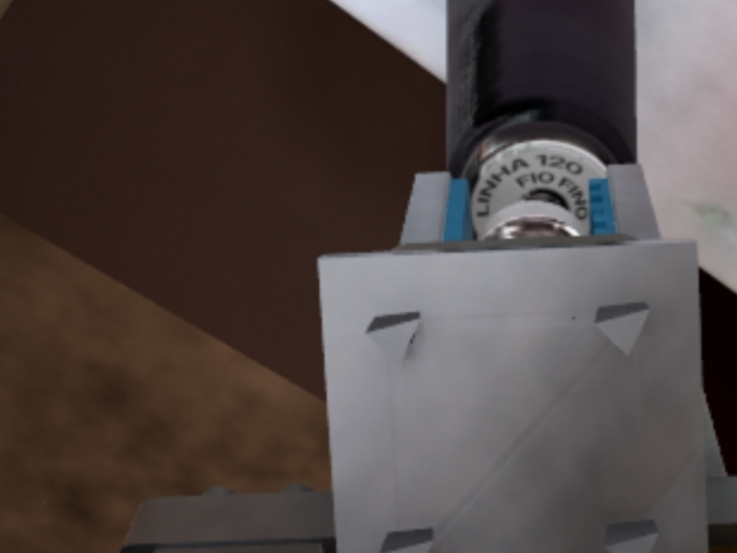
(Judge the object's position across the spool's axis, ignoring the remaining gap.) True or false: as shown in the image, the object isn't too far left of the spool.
False
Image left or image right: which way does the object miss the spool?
Image left
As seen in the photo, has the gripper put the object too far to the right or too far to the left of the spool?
It has put it too far to the left.
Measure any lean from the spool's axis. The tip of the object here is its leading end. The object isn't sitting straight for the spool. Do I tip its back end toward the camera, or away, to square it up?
Away
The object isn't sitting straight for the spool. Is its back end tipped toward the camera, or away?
Toward
